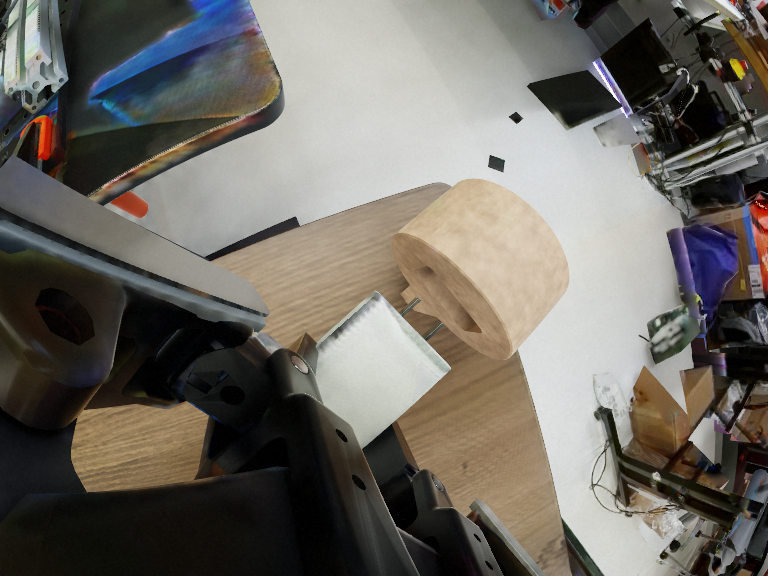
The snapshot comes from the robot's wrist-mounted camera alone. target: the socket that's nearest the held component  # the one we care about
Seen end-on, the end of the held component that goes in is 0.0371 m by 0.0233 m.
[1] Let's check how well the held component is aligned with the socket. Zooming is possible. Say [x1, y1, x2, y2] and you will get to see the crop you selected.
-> [260, 150, 580, 470]
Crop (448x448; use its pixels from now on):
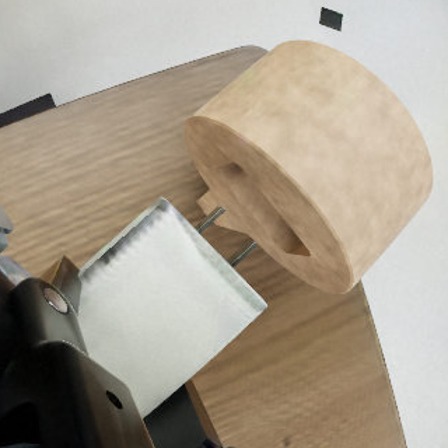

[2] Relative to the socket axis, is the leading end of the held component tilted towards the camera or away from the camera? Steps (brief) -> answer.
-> If it were straight, the held component would be seen about 77° from end-on
It's seen about 83° from end-on
Its rear end leans 83 - 77 = 6° away from the camera, so its leading end points towards the camera
Answer: towards

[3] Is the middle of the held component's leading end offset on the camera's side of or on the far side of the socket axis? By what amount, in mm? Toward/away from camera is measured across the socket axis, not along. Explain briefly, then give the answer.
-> Leading end at [238, 224], socket at [262, 211]
Gap along the axis ≈ 14.5 mm
Pushed straight in, it lands at [277, 188]
Its miss has a component of 26.7 px towards the camera
Scale that way ≈ 1.05 px/mm
Offset = 26.7 / 1.05 = 25.4 mm
Answer: 25.4 mm to the camera's side

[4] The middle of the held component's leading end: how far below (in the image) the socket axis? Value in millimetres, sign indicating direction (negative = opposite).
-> -1.8

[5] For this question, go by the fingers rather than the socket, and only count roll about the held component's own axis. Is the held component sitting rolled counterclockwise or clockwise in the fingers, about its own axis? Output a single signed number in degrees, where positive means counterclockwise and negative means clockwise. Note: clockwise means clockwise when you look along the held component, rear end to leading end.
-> +7

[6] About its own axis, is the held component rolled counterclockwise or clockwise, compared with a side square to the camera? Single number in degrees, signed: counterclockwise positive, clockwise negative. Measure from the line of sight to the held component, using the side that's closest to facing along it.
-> -12

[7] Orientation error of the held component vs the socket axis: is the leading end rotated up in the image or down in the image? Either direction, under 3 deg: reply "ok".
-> ok

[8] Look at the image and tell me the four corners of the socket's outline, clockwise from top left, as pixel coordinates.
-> [213, 169], [235, 160], [314, 257], [283, 252]

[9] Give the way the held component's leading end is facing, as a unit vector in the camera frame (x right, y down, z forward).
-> [0.74, -0.67, 0.07]

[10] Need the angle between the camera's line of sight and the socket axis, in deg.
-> 74
